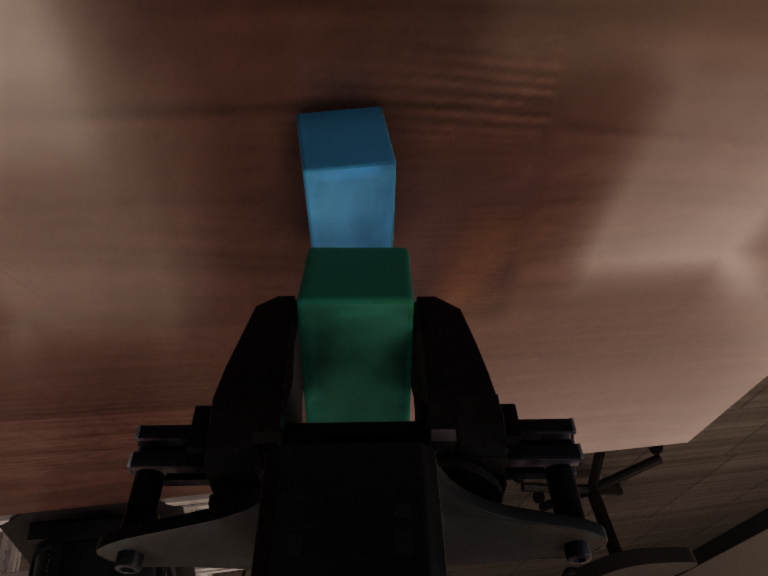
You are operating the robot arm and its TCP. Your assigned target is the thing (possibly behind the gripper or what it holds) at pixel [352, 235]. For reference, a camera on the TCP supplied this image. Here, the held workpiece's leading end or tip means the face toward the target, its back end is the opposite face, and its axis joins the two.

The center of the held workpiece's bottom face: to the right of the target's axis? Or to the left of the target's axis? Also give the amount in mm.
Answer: left, 3 mm
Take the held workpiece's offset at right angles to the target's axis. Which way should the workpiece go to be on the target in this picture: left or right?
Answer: right
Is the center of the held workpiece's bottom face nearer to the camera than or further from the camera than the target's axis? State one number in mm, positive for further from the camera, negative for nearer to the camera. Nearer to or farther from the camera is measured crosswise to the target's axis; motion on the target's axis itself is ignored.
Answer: 7
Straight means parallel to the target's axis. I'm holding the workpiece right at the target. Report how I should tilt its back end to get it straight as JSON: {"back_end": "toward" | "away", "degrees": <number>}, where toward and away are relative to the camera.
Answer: {"back_end": "away", "degrees": 22}
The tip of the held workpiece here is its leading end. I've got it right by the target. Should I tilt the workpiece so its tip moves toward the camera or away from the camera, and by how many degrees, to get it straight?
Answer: Tip toward the camera, 22°
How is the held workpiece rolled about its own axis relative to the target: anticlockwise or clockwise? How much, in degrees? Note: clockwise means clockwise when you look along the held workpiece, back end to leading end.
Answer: clockwise, 1°
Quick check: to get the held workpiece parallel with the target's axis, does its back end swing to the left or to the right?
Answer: right
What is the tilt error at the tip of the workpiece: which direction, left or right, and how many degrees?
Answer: Right, 7°
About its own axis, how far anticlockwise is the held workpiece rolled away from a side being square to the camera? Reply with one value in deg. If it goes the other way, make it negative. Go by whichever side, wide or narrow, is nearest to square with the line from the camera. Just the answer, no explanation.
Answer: 3
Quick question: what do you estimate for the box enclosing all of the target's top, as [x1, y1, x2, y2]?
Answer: [301, 161, 398, 295]
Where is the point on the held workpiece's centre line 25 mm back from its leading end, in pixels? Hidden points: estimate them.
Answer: (357, 385)
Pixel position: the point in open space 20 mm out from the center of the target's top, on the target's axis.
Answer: (361, 281)
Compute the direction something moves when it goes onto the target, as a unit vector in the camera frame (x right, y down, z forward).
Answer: [-0.16, -0.78, 0.61]
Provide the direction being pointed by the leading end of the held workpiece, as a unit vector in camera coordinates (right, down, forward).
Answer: [-0.01, -0.51, 0.86]
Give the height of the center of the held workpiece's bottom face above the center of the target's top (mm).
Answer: 35 mm
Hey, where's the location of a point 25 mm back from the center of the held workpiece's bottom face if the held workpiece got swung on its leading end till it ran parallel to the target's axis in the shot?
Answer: (371, 405)
